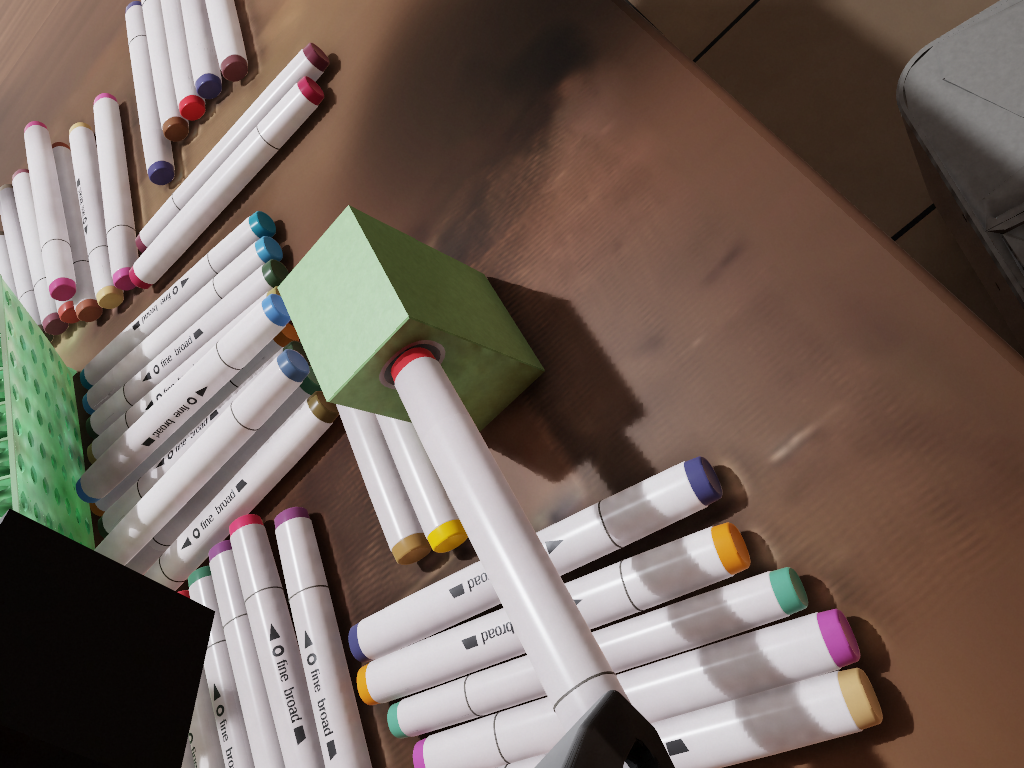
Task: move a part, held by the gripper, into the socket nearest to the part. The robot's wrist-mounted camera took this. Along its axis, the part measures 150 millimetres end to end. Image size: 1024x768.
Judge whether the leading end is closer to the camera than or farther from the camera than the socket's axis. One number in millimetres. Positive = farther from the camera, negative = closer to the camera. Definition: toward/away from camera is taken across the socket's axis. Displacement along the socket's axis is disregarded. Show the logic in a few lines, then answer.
Leading end at (411, 363), socket at (412, 365)
Gap along the axis ≈ 1.8 mm
Pushed straight in, it lands at (408, 358)
Its miss has a component of 7.5 px closer to the camera
Scale that way ≈ 1.86 px/mm
Offset = 7.5 / 1.86 = 4.0 mm
=> -4.0

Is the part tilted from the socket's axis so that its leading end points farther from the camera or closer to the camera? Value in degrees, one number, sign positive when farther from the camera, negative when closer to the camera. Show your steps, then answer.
Leading end at (411, 363)
50 mm back along its center line: (474, 483)
If it were straight, that would be at (477, 491)
The difference has a component of 7.3 px closer to the camera
At about 1.58 px/mm, that's 7.3 / 1.58 = 4.6 mm
Its rear end leans asin(4.6 / 50) = 5° that way, so its leading end points farther from the camera
=> 5

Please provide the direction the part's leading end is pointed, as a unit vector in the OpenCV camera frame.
[-0.43, -0.68, 0.59]

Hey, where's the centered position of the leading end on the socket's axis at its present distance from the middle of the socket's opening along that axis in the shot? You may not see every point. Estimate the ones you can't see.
(414, 369)
